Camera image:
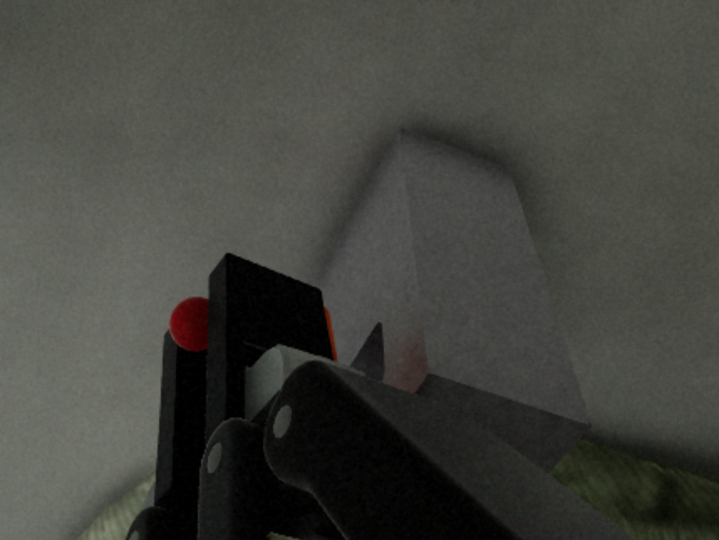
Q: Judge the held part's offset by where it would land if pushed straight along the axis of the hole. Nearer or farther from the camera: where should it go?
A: farther

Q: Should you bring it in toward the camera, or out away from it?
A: Out away from it

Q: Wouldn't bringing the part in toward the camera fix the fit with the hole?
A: No

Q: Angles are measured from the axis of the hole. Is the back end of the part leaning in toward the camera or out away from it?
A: toward

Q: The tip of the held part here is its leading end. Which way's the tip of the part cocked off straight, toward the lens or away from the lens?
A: Away

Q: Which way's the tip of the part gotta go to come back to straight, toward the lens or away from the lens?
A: Toward
